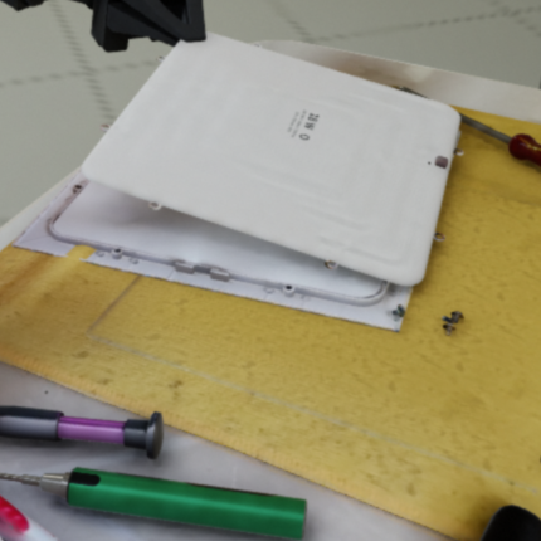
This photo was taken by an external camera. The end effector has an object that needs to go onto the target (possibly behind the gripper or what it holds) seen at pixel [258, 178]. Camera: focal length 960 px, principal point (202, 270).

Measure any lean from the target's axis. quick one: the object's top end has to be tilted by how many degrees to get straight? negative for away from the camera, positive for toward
-5°
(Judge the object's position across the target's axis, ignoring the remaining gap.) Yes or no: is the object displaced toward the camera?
No
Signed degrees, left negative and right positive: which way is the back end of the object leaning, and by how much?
+9°
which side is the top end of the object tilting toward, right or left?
right
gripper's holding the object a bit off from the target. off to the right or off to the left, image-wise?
to the right
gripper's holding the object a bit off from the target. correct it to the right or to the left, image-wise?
to the left
